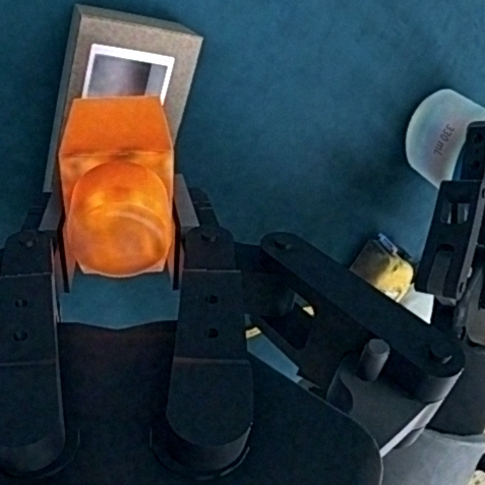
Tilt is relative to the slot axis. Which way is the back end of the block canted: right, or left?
It's canted left.
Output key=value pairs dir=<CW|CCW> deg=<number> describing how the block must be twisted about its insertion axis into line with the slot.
dir=CW deg=14.5
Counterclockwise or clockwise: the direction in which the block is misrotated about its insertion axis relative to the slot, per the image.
counterclockwise
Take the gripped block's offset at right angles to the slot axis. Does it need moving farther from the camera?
No.
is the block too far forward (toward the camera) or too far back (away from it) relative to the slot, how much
too far back, 4.6 mm
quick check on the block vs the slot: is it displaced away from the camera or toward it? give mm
away from the camera, 4.6 mm
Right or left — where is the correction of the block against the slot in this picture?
Right
